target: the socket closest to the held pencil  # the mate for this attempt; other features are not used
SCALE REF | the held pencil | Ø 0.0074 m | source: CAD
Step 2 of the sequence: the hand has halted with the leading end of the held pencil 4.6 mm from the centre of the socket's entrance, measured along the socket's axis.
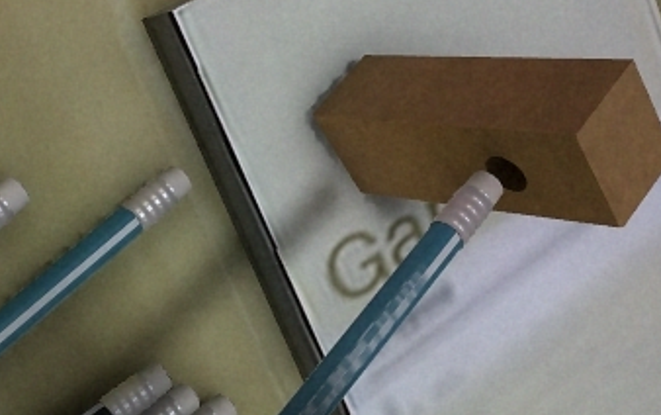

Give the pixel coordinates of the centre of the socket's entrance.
[506, 174]

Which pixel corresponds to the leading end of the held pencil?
[489, 182]

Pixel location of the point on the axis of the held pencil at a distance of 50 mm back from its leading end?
[337, 372]

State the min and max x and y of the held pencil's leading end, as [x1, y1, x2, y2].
[473, 168, 504, 196]

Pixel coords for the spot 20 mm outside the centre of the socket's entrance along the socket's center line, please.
[448, 248]

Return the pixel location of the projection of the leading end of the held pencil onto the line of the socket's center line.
[493, 190]

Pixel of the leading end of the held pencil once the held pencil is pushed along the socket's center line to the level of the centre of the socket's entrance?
[502, 165]

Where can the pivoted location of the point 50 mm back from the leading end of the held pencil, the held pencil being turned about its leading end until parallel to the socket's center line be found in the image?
[333, 382]

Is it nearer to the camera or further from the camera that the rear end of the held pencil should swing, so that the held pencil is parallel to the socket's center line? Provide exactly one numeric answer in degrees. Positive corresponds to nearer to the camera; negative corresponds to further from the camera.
-5.0

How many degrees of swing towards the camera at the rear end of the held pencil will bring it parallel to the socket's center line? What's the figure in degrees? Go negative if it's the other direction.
-5.0

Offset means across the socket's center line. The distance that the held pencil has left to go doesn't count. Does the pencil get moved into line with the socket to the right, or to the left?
right
